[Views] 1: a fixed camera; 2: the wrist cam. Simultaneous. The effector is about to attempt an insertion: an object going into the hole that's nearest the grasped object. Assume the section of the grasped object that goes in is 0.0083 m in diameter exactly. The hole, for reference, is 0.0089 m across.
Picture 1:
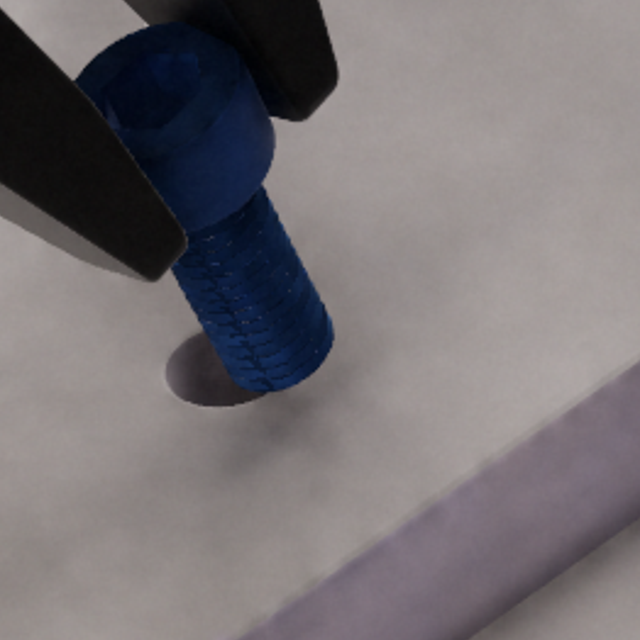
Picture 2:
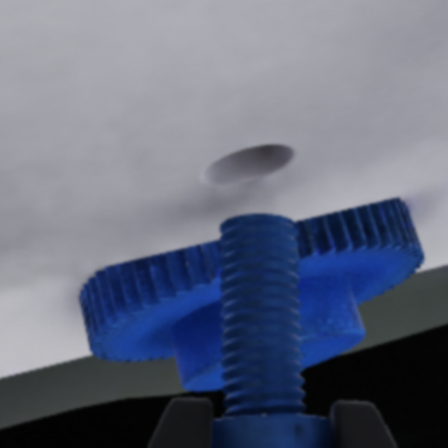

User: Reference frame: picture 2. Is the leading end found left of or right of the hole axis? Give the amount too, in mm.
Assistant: left, 0.7 mm

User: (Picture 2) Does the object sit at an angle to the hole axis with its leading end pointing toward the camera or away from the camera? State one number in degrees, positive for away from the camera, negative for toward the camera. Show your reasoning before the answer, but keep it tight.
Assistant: If it were straight, the object would be seen about 74° from end-on
It's seen about 72° from end-on
Its back end leans 74 - 72 = 2° toward the camera, so its leading end points away from the camera
Answer: 2

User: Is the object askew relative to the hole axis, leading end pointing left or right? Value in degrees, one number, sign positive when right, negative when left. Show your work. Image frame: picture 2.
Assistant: Leading end at (258, 225)
20 mm back along its center line: (265, 421)
If it were straight, that would be at (313, 414)
The difference has a component of 47.9 px left
At about 10.24 px/mm, that's 47.9 / 10.24 = 4.7 mm
Its back end leans asin(4.7 / 20) = 14° that way, so its leading end points right
Answer: 14

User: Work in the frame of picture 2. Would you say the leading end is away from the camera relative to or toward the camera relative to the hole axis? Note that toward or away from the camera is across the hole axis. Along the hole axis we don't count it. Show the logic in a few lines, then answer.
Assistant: Picture 2: leading end at (258, 225), hole at (248, 167)
Picture 1: leading end at (281, 350), hole at (228, 363)
Let g be the gap along the axis, d the offset away from picture 2's camera, and s the offset to the right in picture 2
s ≈ -0.7 mm
In picture 2 it looks 6.1 mm out along the axis: 0.94 g + 0.34 d = 6.1
In picture 1 it looks 0.2 mm out along the axis: 0.78 g - 0.45 d + 0.43 s = 0.2
Solving: g = 4.2 mm, d = 6.2 mm
Answer: away
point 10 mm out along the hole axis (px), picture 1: (206, 256)
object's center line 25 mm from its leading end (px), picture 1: (163, 119)
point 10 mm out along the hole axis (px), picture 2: (275, 261)
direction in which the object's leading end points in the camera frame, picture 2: [-0.03, -0.94, 0.33]
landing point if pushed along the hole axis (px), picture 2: (247, 188)
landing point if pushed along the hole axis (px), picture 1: (290, 395)

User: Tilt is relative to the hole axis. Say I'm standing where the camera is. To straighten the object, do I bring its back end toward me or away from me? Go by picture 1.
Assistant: Away

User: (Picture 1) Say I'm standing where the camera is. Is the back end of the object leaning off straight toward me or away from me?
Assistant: Toward
